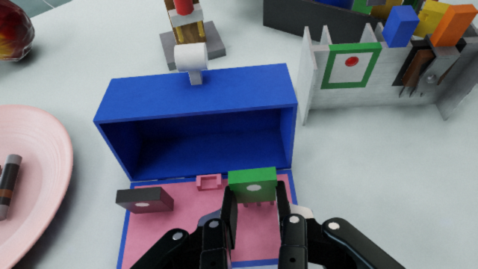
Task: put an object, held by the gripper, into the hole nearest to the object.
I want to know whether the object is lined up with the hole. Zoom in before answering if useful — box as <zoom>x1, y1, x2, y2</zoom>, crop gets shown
<zoom>200, 140, 300, 240</zoom>
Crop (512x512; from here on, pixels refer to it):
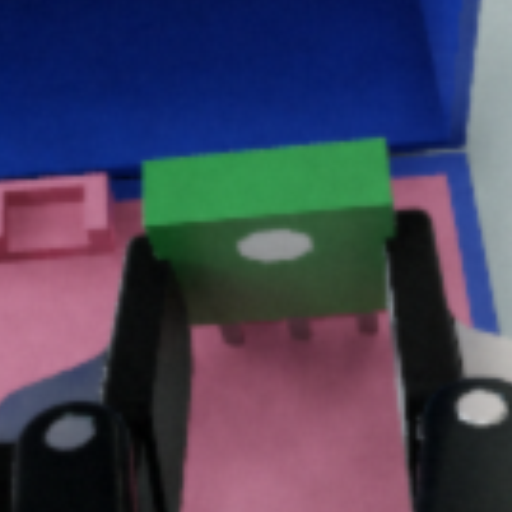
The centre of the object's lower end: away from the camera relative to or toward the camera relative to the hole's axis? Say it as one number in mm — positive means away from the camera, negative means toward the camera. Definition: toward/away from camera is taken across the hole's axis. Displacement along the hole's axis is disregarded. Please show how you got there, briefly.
Bottom at [303, 338], hole at [324, 306]
Gap along the axis ≈ 1.4 mm
Pushed straight in, it lands at [303, 341]
Its miss has a component of 35.7 px toward the camera
Scale that way ≈ 6.3 px/mm
Offset = 35.7 / 6.3 = 5.7 mm
So: -5.7
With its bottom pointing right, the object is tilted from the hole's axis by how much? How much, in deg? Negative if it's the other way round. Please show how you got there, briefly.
Bottom at [303, 338]
50 mm back along its center line: [268, 195]
If it were straight, that would be at [301, 196]
The difference has a component of 33.2 px left
At about 8.16 px/mm, that's 33.2 / 8.16 = 4.1 mm
Its tail end leans asin(4.1 / 50) = 5° that way, so its bottom points right
So: +5
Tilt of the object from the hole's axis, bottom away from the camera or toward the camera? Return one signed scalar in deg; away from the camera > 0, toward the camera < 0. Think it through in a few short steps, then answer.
If it were straight, the object would be seen about 20° from end-on
It's seen about 20° from end-on
Its tail end leans 20 - 20 = 0°
So: 0
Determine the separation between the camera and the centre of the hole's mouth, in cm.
22.9 cm
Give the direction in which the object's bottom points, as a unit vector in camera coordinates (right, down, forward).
[0.15, 0.56, 0.82]
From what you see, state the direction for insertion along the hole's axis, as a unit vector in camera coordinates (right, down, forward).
[0.06, 0.56, 0.83]
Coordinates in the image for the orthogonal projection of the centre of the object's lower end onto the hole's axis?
[324, 303]
